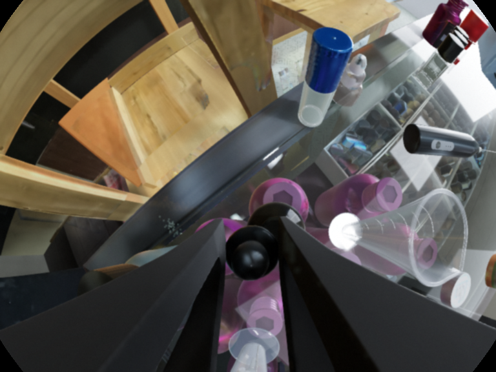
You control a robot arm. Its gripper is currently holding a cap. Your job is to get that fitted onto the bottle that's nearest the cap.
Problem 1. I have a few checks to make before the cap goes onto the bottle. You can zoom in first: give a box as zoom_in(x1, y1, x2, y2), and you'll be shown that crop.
zoom_in(190, 180, 320, 310)
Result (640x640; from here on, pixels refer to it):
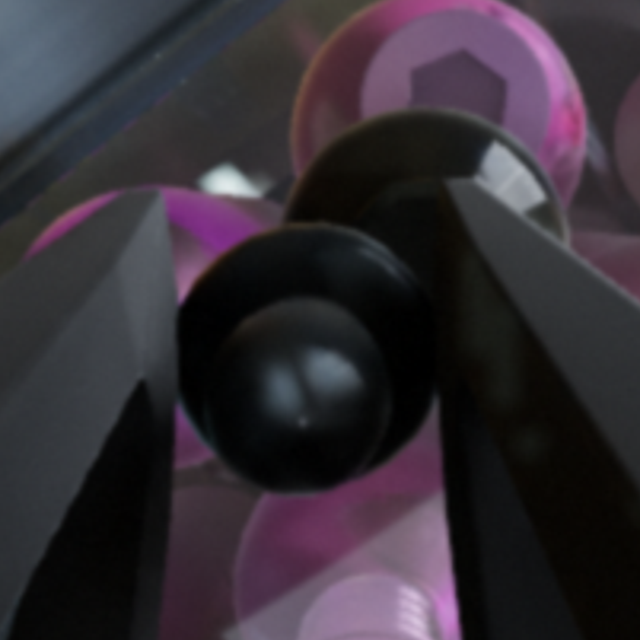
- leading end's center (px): (309, 340)
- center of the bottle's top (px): (428, 266)
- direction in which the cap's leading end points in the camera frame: [0.05, 0.17, 0.98]
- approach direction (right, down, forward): [0.12, 0.18, 0.98]
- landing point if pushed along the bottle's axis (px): (313, 336)
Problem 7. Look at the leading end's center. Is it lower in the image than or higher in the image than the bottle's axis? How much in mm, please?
6.6 mm lower
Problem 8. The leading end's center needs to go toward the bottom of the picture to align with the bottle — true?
no
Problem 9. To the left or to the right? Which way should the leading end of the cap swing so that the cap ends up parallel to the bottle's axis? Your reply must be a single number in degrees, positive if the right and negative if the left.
4
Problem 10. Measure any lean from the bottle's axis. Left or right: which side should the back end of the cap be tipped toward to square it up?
Left
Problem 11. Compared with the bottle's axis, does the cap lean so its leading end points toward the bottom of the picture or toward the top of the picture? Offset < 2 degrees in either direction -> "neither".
neither
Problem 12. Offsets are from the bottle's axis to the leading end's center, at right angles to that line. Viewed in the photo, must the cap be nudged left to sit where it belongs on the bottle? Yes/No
No
